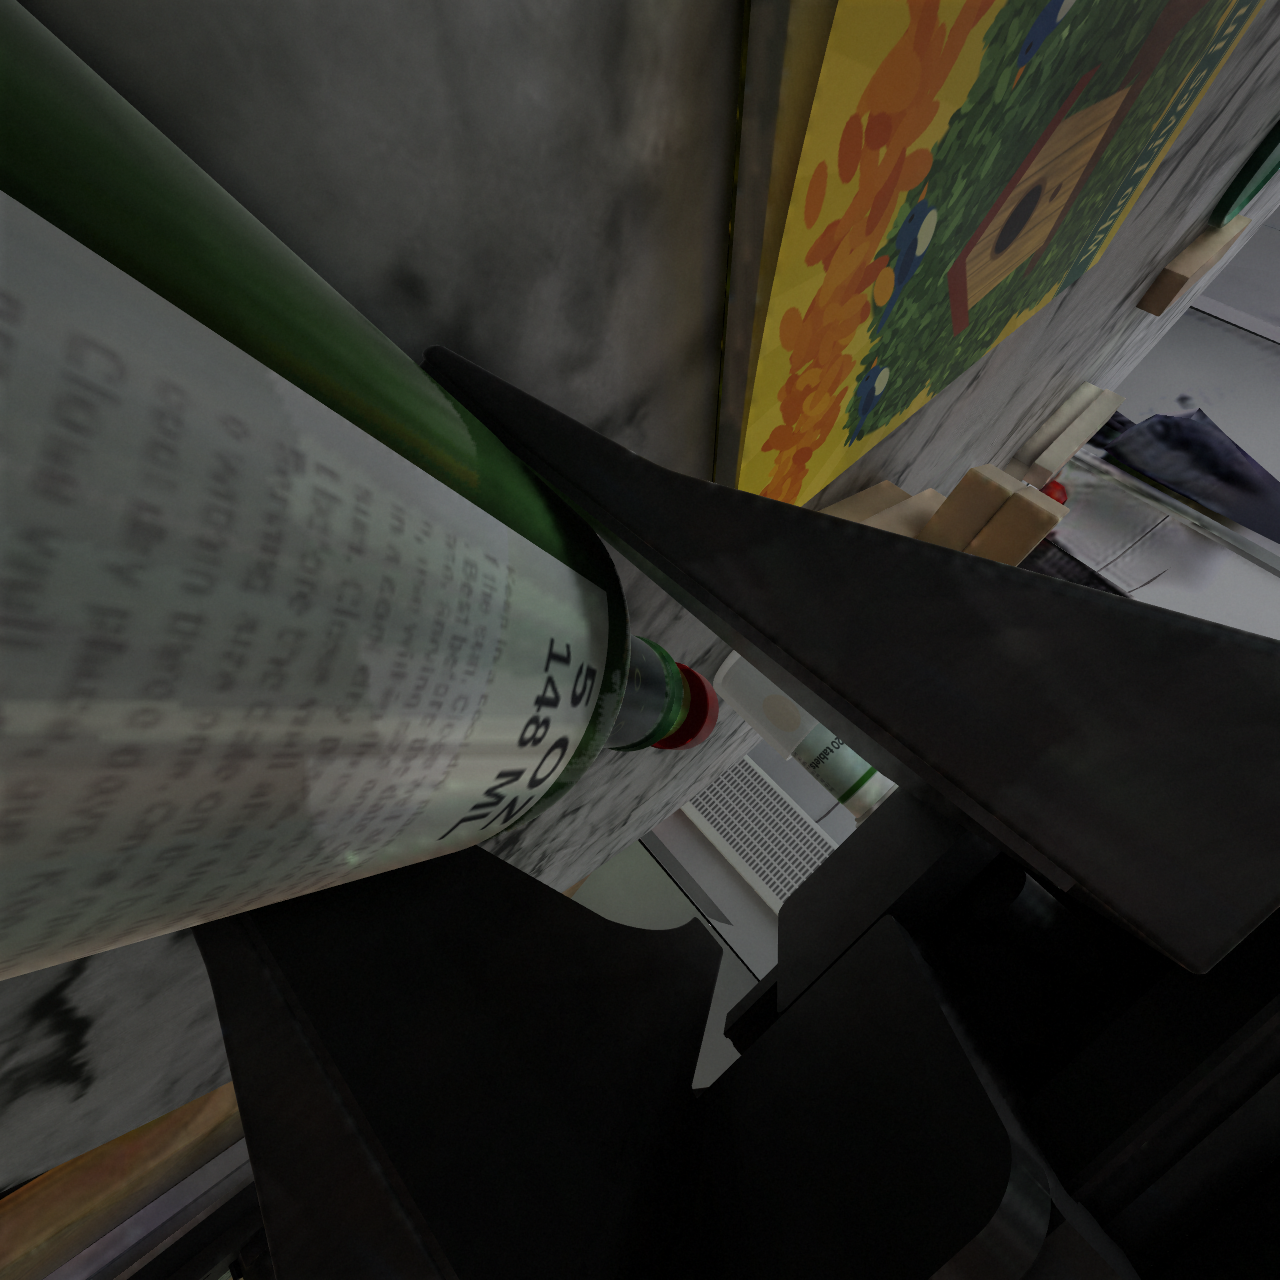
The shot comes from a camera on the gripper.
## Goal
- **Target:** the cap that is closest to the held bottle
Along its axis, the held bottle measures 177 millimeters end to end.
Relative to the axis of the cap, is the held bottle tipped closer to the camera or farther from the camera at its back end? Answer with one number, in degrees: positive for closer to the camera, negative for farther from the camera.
1

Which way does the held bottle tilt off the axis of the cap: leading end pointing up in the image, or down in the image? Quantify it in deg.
up, 1°

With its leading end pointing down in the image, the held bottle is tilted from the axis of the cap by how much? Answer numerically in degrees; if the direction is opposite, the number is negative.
-1

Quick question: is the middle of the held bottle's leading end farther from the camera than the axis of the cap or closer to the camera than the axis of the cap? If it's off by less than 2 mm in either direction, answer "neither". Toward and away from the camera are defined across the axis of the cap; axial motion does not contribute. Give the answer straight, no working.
farther

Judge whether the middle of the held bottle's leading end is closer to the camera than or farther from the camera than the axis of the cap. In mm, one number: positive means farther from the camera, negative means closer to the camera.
3.8

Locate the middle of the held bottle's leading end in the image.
[649, 698]

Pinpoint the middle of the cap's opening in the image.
[665, 704]

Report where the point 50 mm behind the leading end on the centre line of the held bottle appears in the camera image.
[564, 677]

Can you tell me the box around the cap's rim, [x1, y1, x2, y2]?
[626, 662, 707, 747]

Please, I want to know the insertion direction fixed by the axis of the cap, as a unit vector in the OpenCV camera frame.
[0.33, 0.20, 0.92]

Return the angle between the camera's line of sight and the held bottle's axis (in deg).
18°

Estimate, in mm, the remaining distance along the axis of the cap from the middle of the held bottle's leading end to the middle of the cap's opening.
3.0 mm

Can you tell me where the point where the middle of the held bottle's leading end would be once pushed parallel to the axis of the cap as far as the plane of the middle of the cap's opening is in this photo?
[652, 699]
